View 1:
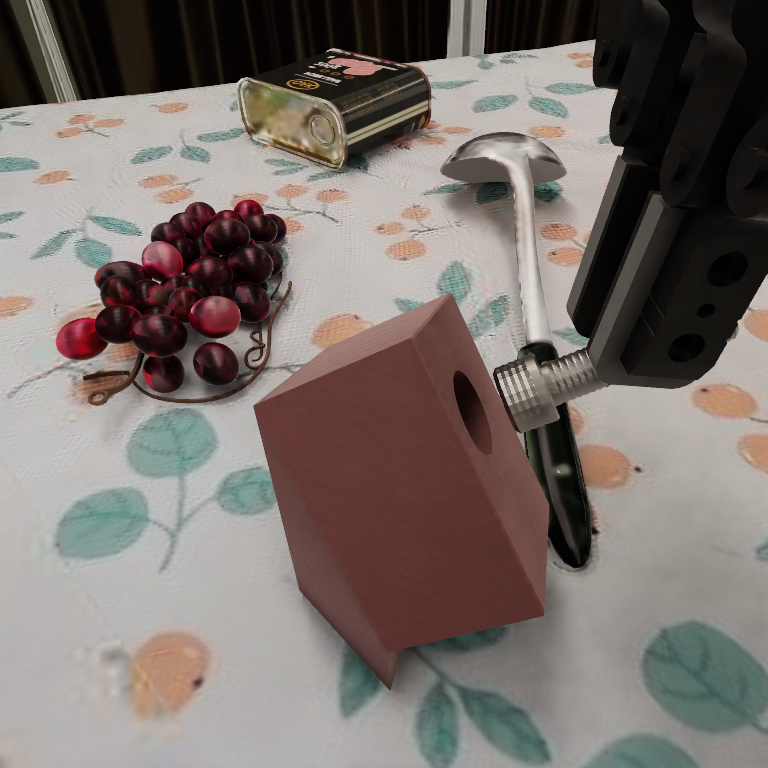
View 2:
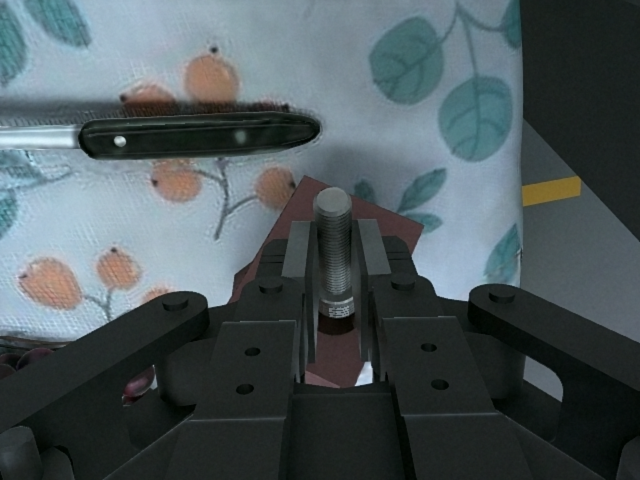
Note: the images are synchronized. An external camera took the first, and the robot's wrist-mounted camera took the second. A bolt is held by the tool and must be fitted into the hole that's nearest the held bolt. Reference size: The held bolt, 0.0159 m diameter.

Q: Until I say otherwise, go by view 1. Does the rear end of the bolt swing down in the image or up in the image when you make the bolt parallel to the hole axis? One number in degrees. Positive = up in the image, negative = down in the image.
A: -1

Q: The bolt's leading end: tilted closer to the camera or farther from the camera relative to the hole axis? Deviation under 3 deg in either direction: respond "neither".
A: closer
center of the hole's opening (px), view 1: (473,412)
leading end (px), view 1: (504,401)
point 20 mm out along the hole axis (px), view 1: (556,382)
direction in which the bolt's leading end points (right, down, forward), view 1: [-0.90, 0.37, 0.23]
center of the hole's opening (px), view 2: (333,305)
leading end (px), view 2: (337,296)
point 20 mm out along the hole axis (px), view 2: (339,279)
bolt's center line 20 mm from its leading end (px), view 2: (335,263)
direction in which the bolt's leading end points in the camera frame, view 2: [0.05, 0.57, 0.82]
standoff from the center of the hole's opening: 7.8 mm
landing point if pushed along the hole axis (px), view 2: (335,306)
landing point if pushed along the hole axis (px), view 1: (473,413)

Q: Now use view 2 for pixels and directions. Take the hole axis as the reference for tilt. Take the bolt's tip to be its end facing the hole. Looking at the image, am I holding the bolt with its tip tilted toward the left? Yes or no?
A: No

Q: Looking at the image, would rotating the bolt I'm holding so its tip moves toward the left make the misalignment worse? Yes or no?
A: No
